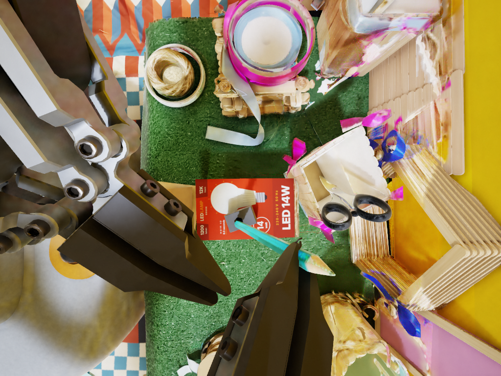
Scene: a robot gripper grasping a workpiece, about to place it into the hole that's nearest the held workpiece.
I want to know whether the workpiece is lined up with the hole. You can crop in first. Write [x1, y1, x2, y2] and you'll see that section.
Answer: [190, 180, 290, 280]
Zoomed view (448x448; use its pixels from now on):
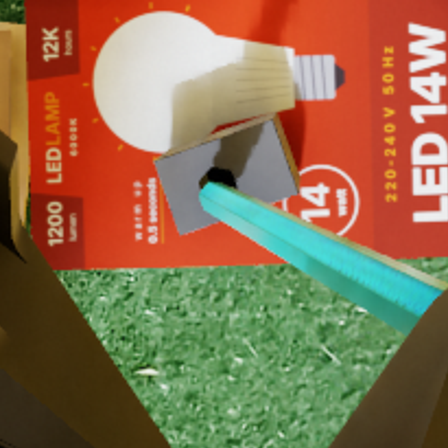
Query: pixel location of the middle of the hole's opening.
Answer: (218, 185)
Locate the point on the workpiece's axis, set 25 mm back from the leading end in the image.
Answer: (235, 208)
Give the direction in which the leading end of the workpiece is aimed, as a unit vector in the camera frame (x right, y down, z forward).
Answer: [-0.24, 0.05, 0.97]
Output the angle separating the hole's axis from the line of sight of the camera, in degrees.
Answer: 9
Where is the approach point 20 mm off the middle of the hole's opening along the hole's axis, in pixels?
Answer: (210, 198)
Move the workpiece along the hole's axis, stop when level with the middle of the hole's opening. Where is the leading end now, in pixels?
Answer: (214, 194)
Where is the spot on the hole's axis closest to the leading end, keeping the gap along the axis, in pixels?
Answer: (217, 187)
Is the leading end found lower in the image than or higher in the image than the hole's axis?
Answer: Lower
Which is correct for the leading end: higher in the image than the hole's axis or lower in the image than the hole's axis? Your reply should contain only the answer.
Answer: Lower
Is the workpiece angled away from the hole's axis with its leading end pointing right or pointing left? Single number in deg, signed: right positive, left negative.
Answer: -16
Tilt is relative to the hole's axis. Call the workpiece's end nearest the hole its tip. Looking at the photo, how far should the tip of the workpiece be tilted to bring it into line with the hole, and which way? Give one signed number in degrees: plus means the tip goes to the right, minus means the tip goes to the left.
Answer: 16°
